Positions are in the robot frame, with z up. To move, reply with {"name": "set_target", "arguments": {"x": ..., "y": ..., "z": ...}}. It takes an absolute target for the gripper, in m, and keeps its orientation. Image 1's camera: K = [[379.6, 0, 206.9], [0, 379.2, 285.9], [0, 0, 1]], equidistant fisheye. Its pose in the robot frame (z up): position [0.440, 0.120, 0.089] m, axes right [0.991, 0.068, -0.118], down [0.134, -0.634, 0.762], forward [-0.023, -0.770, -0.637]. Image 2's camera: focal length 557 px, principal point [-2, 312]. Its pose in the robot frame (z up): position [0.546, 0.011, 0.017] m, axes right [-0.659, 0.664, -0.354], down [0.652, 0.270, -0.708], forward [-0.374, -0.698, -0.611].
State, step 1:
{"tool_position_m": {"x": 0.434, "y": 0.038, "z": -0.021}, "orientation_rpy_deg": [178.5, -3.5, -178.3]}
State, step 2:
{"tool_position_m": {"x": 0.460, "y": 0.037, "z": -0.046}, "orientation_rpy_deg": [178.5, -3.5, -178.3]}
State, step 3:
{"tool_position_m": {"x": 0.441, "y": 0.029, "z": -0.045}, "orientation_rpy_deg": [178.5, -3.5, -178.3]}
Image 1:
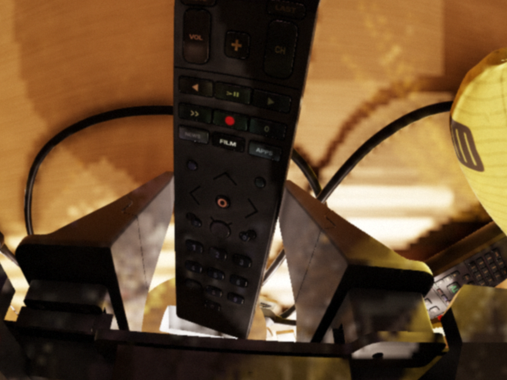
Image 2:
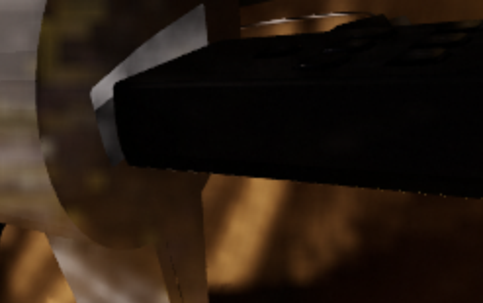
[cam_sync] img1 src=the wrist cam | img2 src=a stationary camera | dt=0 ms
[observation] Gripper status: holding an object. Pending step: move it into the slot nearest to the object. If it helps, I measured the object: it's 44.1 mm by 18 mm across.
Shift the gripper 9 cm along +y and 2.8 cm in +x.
{"name": "set_target", "arguments": {"x": 0.469, "y": 0.119, "z": -0.045}}
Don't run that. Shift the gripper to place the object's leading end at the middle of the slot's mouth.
{"name": "set_target", "arguments": {"x": 0.432, "y": 0.020, "z": -0.045}}
